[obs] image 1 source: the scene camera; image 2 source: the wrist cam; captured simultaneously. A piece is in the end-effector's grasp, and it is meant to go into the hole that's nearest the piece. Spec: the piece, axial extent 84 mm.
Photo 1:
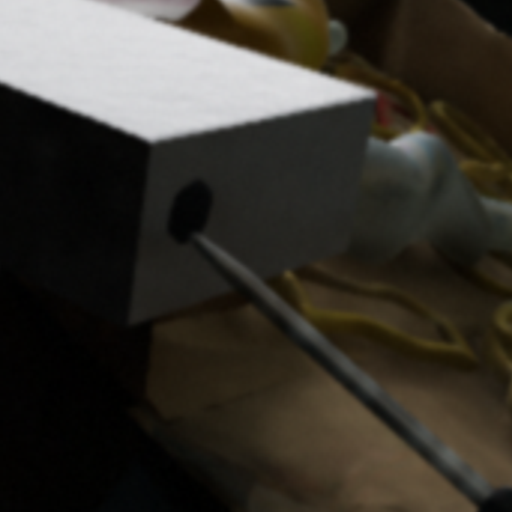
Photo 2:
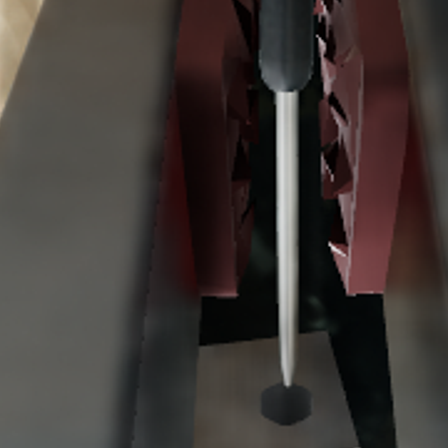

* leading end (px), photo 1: (192, 236)
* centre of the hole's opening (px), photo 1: (190, 211)
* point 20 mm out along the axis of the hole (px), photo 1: (397, 298)
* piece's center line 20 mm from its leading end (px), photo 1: (370, 394)
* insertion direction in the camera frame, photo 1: [-0.76, -0.35, 0.54]
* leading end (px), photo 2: (288, 384)
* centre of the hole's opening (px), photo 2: (286, 403)
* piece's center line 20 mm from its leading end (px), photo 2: (287, 210)
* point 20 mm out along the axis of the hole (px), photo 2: (286, 271)
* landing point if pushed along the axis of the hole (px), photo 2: (288, 389)
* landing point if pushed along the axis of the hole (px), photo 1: (183, 232)

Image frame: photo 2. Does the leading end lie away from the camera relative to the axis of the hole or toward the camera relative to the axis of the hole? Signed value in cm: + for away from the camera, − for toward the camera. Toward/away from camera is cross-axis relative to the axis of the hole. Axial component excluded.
0.2

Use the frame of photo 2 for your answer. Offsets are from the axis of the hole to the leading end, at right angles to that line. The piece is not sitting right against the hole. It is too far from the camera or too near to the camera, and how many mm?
Too far from the camera, by 2 mm.

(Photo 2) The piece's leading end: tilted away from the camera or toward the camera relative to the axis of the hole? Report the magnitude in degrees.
17 degrees toward

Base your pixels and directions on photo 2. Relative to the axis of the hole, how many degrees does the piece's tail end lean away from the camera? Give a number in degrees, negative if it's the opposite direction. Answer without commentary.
17
